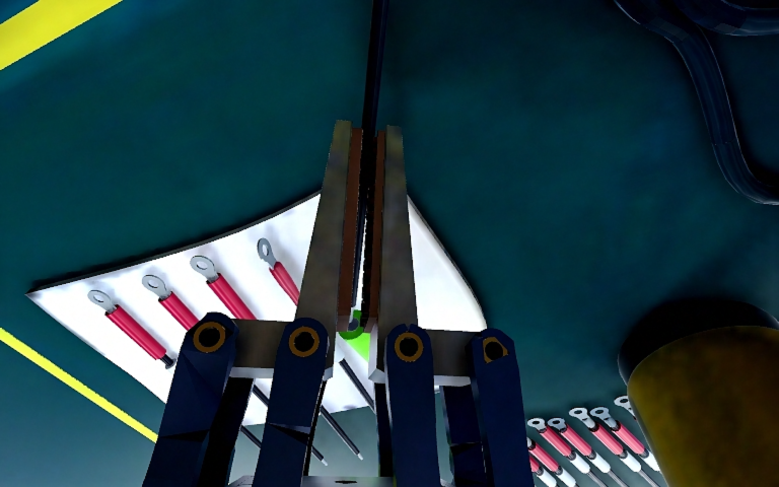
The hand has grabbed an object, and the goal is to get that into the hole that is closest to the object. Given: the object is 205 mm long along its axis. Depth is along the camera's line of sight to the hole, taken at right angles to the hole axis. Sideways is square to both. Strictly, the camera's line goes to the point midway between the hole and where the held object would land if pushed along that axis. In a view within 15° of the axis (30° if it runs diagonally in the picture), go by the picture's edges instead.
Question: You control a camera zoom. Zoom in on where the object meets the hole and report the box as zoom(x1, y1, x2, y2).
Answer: zoom(280, 260, 390, 370)
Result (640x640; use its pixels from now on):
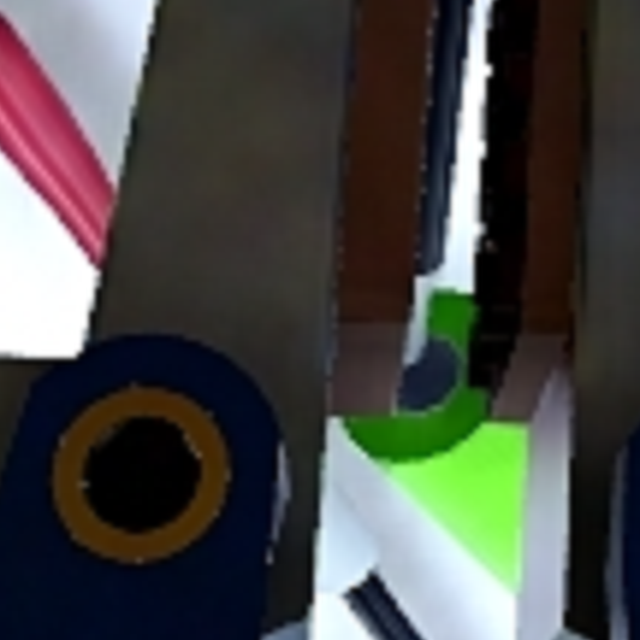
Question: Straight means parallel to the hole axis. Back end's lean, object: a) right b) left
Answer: a
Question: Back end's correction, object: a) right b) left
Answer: b
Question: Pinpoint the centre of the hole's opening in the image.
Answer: (421, 373)
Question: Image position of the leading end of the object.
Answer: (405, 352)
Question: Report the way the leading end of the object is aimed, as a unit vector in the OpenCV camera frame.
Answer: [-0.13, 0.78, 0.61]
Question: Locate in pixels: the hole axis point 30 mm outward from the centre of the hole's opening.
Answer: (228, 168)
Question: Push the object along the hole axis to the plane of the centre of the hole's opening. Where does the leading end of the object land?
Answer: (423, 371)
